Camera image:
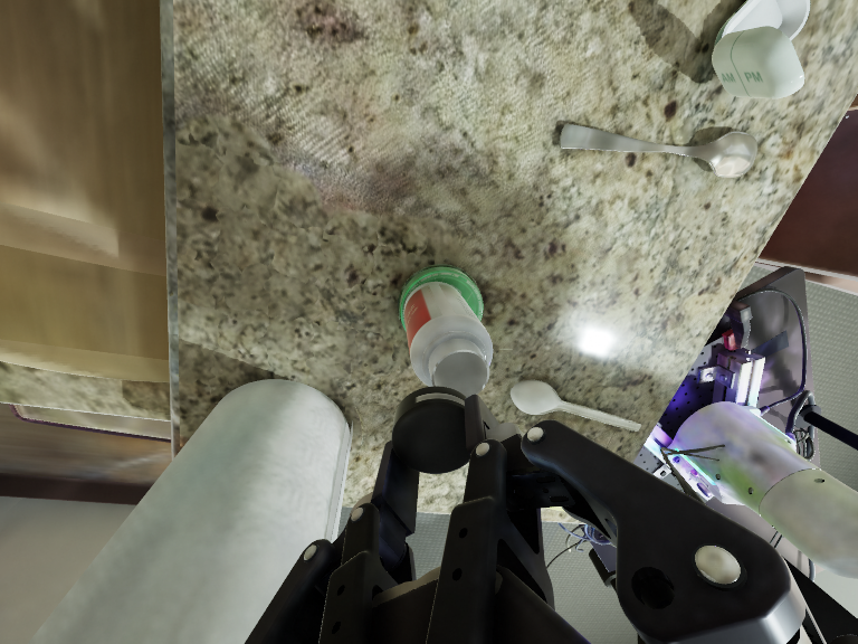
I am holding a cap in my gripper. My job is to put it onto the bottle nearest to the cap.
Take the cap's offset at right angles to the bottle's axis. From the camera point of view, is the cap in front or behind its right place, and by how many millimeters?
Behind, 6.2 mm
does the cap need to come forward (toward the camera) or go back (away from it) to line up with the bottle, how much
forward, 6.2 mm
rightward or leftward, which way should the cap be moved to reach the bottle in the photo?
rightward
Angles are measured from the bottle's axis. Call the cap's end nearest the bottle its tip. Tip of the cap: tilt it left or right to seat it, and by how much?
Left by 5°
